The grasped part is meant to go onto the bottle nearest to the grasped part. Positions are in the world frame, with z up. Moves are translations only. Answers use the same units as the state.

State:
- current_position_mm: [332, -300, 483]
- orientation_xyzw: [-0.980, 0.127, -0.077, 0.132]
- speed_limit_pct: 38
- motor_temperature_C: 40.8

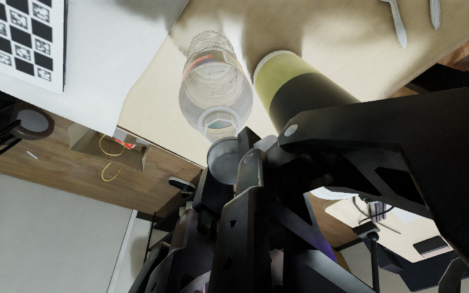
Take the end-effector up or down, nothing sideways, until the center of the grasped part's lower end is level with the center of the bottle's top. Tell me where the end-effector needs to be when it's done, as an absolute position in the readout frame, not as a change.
[332, -300, 462]

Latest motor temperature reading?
40.8 C
